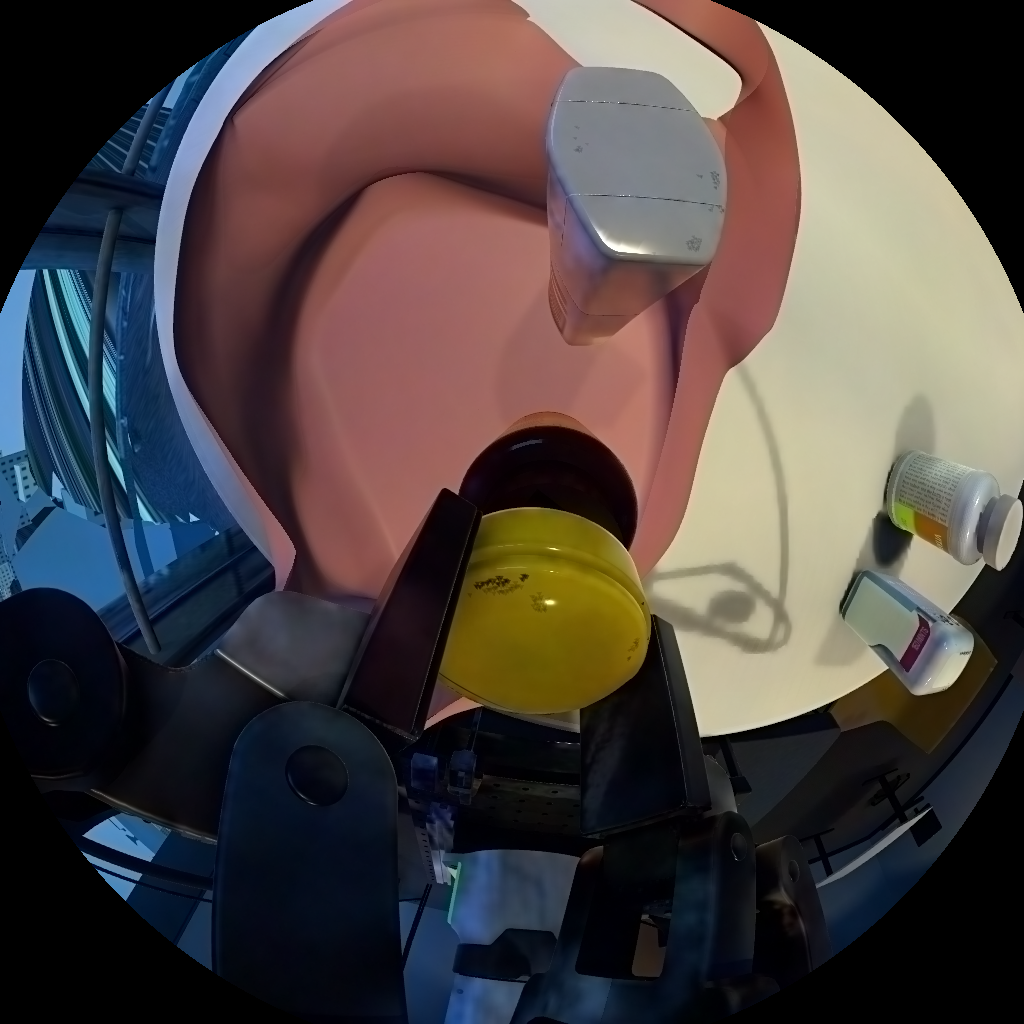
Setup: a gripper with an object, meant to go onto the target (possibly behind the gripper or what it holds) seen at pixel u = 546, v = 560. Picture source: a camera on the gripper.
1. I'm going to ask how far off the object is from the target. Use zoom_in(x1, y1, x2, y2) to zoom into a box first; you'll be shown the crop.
zoom_in(400, 380, 750, 730)
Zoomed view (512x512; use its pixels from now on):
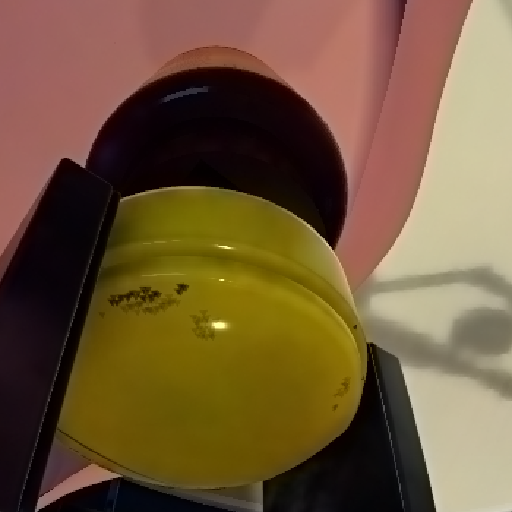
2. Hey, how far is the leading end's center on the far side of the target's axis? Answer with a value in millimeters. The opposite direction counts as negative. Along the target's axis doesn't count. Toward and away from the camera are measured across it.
+5.2
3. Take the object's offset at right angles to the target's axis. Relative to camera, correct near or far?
Near
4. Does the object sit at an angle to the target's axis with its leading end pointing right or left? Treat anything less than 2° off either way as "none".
none
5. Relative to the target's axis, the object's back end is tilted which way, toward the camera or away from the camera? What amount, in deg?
Away, 12.6°
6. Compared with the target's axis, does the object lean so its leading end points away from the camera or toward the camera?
Toward
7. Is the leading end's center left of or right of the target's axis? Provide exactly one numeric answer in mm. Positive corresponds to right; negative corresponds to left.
-2.1
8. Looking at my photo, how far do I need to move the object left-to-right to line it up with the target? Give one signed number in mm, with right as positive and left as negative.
+2.1 mm
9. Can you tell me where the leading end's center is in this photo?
(196, 319)
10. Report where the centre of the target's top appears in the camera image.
(214, 264)
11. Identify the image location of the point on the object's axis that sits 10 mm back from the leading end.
(191, 377)
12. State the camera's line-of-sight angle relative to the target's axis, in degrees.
25.2°
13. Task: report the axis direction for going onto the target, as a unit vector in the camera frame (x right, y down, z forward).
[0.09, -0.31, 0.95]
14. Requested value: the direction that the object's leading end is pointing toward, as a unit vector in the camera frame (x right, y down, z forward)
[0.10, -0.51, 0.86]
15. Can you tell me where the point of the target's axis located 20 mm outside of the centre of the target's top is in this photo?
(212, 345)
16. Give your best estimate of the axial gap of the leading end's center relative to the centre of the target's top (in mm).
6.2 mm
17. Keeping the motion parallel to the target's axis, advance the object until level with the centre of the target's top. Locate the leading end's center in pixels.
(197, 297)
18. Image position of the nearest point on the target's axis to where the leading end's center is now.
(213, 285)
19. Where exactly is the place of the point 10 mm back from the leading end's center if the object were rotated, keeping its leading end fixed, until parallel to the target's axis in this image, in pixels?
(192, 364)
